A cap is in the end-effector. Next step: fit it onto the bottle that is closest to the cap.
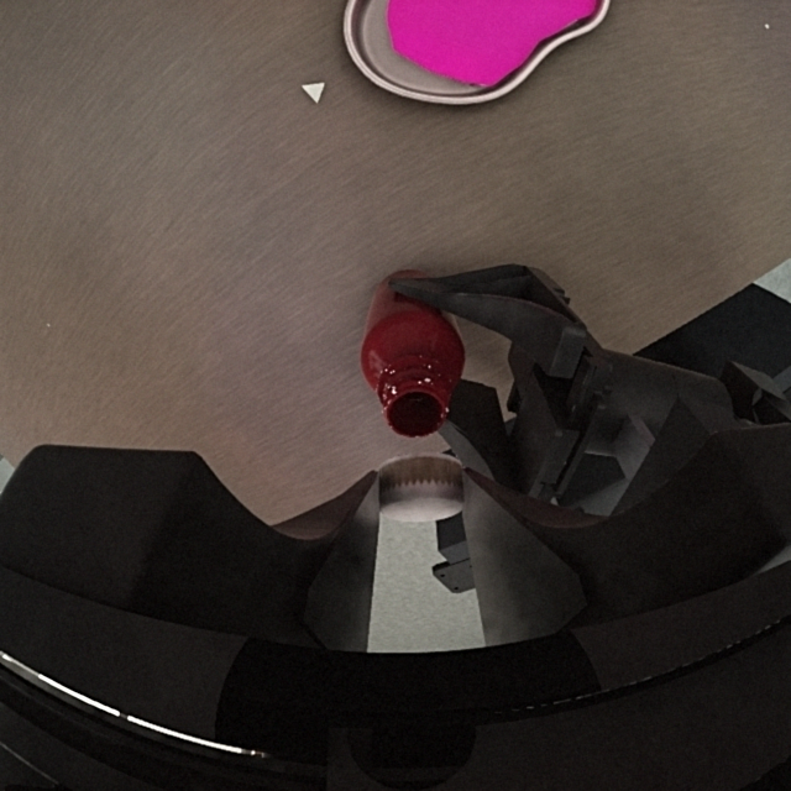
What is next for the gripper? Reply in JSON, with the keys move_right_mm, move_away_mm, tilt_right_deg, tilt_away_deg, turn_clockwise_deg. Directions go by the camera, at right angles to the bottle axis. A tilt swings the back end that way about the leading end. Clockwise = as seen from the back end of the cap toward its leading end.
{"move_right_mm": -0.2, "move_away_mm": -5.2, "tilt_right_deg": 0, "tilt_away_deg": -24, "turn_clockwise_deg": 0}
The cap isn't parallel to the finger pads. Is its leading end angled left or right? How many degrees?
Left, 1.1 deg
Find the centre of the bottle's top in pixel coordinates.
[416, 414]
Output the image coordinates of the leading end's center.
[419, 470]
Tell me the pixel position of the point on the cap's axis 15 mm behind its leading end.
[422, 510]
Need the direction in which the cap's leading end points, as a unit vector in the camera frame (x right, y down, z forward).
[-0.03, -0.83, 0.56]
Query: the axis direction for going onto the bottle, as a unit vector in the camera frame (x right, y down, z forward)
[0.01, -0.53, 0.85]
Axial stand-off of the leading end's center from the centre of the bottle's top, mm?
27 mm
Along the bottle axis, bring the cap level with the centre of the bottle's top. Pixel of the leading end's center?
[417, 425]
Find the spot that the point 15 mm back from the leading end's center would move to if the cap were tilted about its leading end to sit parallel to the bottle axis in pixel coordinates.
[421, 501]
